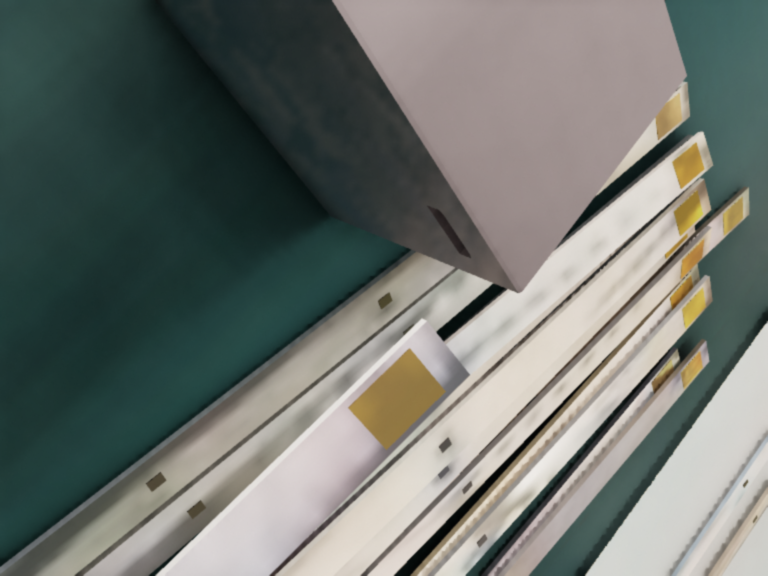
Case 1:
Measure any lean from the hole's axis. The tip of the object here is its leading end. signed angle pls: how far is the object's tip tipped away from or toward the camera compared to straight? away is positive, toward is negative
-2°

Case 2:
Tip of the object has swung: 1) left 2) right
2

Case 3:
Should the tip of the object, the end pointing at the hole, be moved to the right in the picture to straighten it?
No

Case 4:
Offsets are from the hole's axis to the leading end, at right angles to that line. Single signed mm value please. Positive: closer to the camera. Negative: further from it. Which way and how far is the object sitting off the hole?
8.0

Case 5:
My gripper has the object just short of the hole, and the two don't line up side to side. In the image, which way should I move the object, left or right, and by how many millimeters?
Left, 8.2 mm

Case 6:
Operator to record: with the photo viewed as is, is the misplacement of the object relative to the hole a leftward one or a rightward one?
Rightward
